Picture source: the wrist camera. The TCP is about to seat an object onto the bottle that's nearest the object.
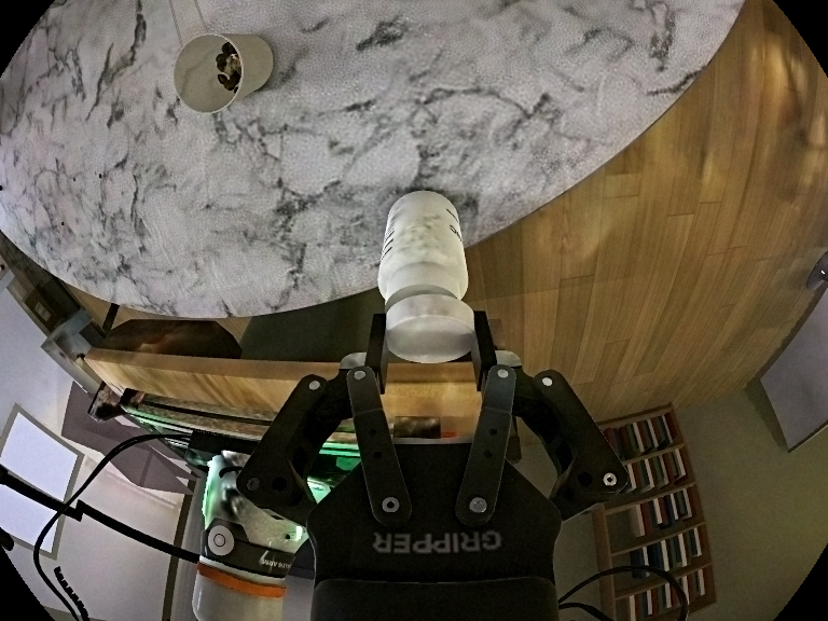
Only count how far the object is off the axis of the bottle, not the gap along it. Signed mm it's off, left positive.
-4 mm
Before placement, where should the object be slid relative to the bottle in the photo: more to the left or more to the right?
It should be slid more to the left.
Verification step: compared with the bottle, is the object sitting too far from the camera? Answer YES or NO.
YES
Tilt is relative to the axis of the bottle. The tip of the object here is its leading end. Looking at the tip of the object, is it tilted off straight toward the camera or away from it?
Toward
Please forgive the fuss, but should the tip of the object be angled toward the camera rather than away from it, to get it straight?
No
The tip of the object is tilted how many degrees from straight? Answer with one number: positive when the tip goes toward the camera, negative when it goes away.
+8°
